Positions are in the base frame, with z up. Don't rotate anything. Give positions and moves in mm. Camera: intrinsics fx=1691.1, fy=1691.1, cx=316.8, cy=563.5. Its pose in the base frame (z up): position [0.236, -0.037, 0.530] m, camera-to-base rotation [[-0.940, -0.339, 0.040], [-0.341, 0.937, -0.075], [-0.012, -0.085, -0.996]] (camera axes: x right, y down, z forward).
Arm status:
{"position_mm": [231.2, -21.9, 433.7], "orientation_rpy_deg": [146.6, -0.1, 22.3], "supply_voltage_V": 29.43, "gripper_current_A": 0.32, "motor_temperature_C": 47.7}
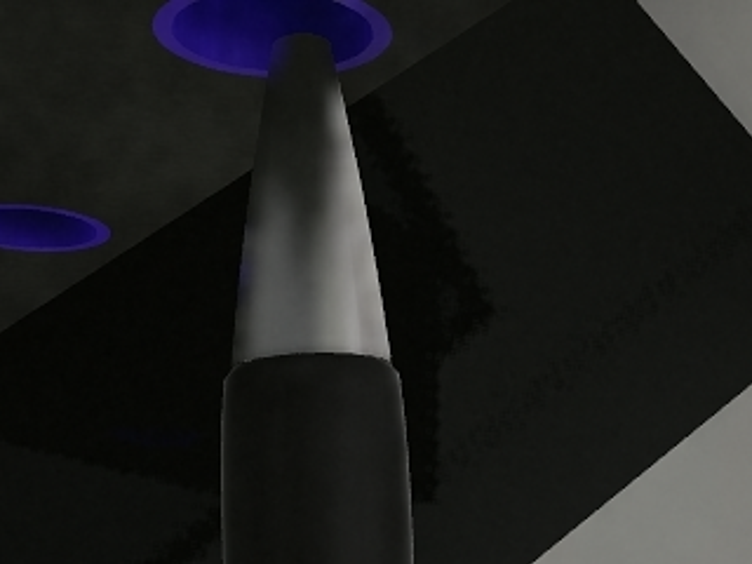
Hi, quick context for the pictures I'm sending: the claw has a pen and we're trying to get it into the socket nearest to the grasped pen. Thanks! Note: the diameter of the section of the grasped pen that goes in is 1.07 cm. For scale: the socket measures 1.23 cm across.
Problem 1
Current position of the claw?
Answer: [231.2, -21.9, 433.7]
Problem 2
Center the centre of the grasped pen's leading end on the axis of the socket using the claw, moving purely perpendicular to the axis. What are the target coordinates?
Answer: [233.0, -21.3, 428.5]
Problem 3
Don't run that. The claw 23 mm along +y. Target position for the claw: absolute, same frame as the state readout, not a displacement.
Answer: [231.2, 1.1, 433.7]
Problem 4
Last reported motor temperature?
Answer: 47.7 C
